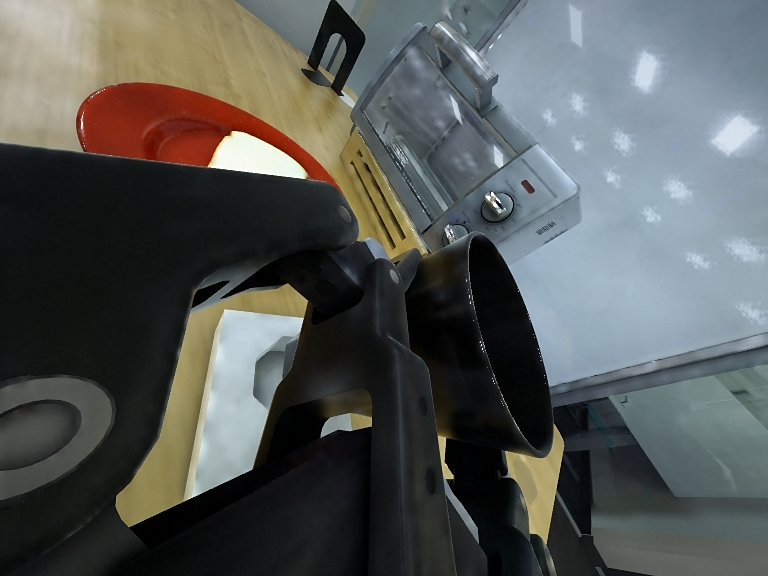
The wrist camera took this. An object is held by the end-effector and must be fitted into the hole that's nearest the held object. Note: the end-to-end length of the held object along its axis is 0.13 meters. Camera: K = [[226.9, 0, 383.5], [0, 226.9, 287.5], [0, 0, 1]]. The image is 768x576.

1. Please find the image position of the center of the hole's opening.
(298, 374)

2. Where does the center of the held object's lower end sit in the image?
(317, 362)

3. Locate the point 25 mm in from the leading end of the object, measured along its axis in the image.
(338, 358)

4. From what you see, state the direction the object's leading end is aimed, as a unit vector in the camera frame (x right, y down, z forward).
[-0.74, 0.29, 0.61]

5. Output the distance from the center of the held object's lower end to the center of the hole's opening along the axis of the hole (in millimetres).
13.8

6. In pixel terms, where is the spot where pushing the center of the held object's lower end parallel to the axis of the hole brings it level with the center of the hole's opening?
(309, 367)

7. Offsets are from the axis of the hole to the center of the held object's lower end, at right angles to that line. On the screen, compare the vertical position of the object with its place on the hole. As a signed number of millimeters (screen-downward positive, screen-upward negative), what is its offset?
-6.2 mm

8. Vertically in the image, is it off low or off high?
High

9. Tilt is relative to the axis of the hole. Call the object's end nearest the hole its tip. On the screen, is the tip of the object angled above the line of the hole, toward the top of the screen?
Yes

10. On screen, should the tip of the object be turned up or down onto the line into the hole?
down

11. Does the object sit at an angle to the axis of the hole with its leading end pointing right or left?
left

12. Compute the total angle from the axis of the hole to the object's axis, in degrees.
14
